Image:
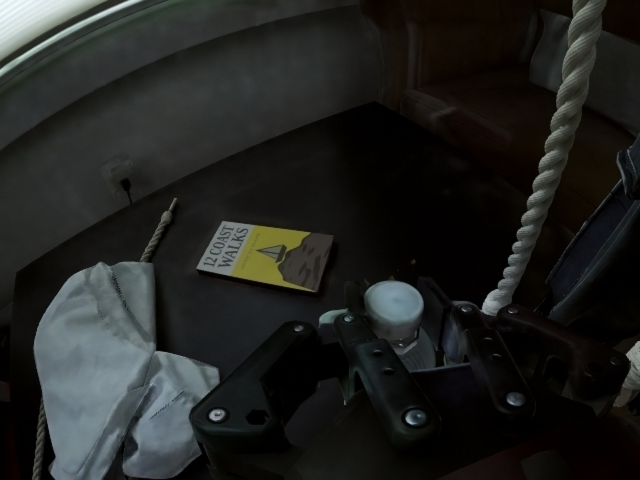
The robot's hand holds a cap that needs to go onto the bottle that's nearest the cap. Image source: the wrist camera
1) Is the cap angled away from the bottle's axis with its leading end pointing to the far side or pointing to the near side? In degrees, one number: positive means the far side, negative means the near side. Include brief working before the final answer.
If it were straight, the cap would be seen about 28° from end-on
It's seen about 41° from end-on
Its top leans 41 - 28 = 13° to the far side, so its leading end points to the near side
Answer: -13
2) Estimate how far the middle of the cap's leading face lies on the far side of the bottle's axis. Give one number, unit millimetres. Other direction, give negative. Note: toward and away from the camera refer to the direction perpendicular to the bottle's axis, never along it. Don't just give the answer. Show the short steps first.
Leading end at [391, 316], bottle at [397, 326]
Gap along the axis ≈ 3.6 mm
Pushed straight on, it lands at [390, 320]
Its miss has a component of 5.6 px to the far side
Scale that way ≈ 1.78 px/mm
Offset = 5.6 / 1.78 = 3.1 mm
Answer: 3.1
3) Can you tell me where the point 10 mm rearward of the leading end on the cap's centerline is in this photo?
[393, 303]
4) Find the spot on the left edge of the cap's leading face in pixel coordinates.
[362, 311]
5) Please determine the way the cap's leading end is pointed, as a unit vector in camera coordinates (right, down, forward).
[0.05, 0.80, 0.60]
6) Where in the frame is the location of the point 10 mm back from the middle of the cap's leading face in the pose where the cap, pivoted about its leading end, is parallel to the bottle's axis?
[392, 306]
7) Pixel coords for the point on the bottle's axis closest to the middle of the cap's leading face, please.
[398, 323]
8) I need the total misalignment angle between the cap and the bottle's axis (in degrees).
13°
